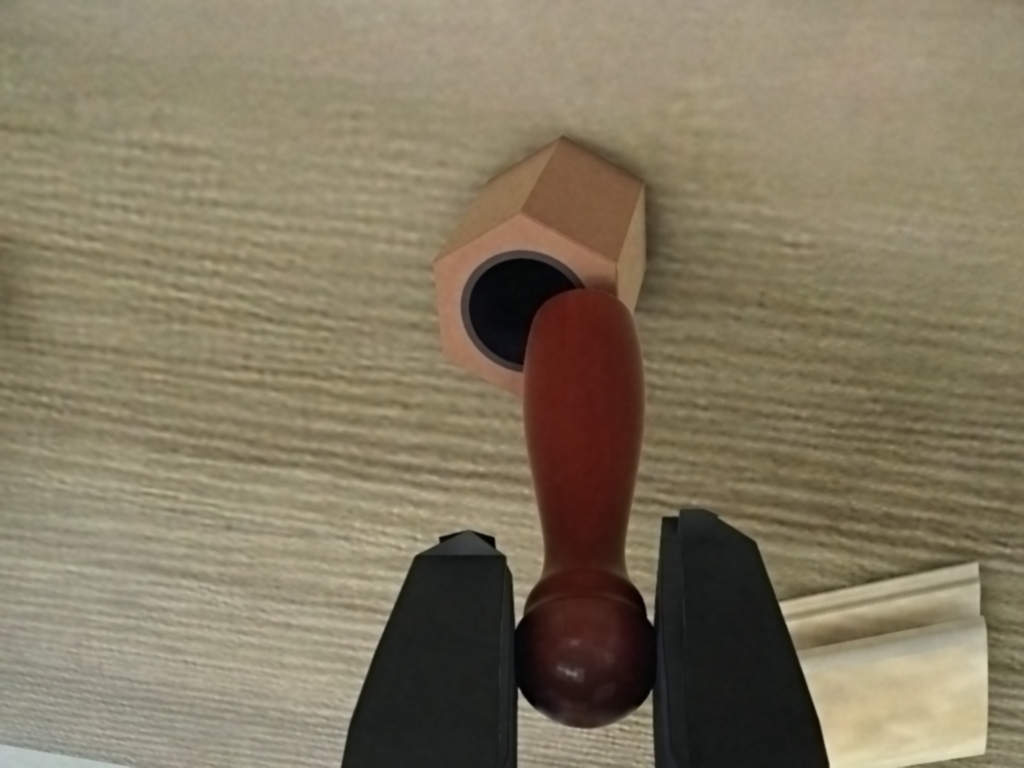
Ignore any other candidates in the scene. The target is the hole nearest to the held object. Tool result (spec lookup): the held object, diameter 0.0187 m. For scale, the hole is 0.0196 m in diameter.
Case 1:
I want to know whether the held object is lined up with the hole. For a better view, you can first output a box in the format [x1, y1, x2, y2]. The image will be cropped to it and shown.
[360, 120, 970, 730]
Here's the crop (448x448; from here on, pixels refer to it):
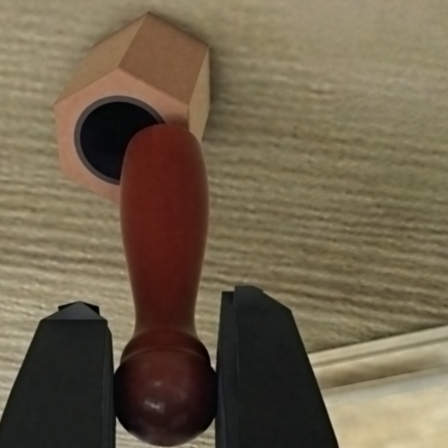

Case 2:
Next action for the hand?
Swing the held object's rear end 13° to the left and 10° toward the viewer, pivoting on its leading end. Shift the held object 9.6 mm to the left and 3.4 mm away from the viewer. Then slide it straight in.
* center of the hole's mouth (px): [122, 141]
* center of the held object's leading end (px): [164, 152]
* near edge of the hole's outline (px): [136, 105]
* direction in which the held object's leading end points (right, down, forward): [0.04, -0.66, 0.75]
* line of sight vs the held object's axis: 39°
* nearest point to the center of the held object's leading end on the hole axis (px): [118, 149]
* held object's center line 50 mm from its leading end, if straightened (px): [121, 276]
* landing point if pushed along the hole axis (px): [166, 145]
